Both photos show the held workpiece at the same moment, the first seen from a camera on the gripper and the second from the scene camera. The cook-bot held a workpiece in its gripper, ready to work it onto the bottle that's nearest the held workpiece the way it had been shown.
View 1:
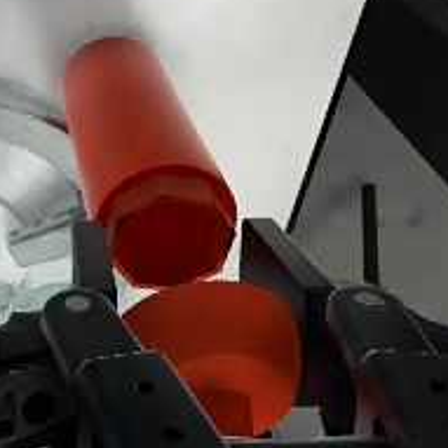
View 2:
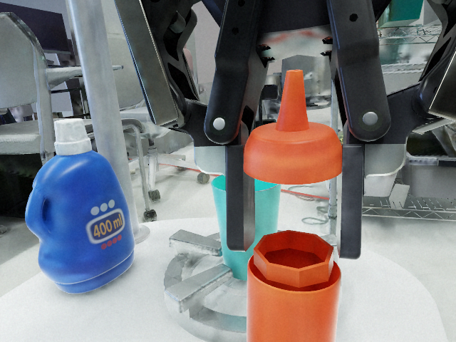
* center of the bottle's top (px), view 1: x=170, y=245
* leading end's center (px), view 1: x=199, y=342
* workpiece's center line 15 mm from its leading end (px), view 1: x=217, y=417
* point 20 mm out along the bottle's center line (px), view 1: x=189, y=311
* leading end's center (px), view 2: x=291, y=165
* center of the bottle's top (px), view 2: x=293, y=248
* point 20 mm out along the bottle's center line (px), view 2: x=293, y=197
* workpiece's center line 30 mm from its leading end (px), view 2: x=290, y=78
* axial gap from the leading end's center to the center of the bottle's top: 31.1 mm
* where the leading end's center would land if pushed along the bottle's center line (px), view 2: x=291, y=243
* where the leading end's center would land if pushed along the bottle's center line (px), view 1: x=168, y=233
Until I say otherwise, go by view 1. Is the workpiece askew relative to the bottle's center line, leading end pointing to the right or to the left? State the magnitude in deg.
right, 2°
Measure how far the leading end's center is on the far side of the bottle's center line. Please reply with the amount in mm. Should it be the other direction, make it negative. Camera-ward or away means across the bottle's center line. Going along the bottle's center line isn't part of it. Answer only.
-3.5
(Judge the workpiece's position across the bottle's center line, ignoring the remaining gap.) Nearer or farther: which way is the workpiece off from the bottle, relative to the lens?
Nearer
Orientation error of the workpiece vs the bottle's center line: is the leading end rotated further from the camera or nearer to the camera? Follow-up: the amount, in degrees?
nearer, 6°
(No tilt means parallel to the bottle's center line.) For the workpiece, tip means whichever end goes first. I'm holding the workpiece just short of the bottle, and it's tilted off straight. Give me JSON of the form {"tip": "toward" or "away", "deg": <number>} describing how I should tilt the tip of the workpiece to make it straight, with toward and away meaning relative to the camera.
{"tip": "away", "deg": 6}
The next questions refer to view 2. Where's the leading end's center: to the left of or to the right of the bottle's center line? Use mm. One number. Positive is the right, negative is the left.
-0.5
